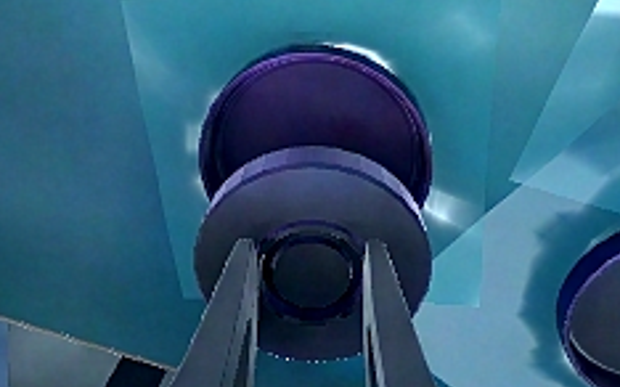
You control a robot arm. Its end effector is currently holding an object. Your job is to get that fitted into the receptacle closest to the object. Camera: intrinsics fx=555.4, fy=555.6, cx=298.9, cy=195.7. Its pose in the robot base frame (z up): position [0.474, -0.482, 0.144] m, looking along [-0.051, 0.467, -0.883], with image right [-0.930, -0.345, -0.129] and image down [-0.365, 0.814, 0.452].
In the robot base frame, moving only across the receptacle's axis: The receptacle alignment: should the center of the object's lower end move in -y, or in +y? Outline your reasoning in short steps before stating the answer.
Move right ≈ -4.4 mm, along [-0.99, -0.17, 0.00]
Move away from the camera ≈ -13.2 mm, along [-0.17, 0.99, 0.00]
y: -4.4 × -0.17 + -13.2 × 0.99 = -12.3 mm
Final answer: -y
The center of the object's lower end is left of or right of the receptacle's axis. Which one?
Right
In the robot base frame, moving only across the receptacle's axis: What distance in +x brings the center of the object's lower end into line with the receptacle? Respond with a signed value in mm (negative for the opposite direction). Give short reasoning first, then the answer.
Move right ≈ -4.4 mm, along [-0.99, -0.17, 0.00]
Move away from the camera ≈ -13.2 mm, along [-0.17, 0.99, 0.00]
x: -4.4 × -0.99 + -13.2 × -0.17 = 6.6 mm
Final answer: +6.6
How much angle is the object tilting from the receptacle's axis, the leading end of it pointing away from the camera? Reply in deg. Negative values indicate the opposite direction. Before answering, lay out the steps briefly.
Leading end at (312, 246)
10 mm back along its center line: (312, 269)
If it were straight, that would be at (308, 269)
The difference has a component of 0.9 px toward the camera
At about 3.54 px/mm, that's 0.9 / 3.54 = 0.3 mm
Its tail end leans asin(0.3 / 10) = 2° that way, so its leading end points away from the camera
Final answer: +2
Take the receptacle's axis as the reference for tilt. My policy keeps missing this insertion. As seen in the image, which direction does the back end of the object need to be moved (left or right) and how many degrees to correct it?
Left, 5 degrees
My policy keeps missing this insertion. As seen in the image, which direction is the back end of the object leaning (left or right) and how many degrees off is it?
Right, 5 degrees
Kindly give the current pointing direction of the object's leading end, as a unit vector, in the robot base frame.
[0.08, 0.04, -1.00]
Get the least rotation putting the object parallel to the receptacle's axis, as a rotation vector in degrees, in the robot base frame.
[-2, 4, 0]
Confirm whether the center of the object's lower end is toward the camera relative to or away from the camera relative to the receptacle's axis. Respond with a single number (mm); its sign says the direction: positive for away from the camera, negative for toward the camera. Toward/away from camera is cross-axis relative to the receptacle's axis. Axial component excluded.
+13.2
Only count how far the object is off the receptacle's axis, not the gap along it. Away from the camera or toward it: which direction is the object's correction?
Toward the camera.
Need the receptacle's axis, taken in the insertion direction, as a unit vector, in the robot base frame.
[0.00, 0.00, -1.00]
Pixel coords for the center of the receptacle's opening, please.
(312, 170)
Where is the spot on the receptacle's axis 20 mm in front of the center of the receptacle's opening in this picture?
(303, 206)
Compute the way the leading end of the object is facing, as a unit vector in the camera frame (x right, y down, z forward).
[0.04, -0.45, 0.89]
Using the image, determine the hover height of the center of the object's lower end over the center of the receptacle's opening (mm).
15.1 mm
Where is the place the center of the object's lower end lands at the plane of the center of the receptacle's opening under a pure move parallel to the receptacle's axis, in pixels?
(318, 216)
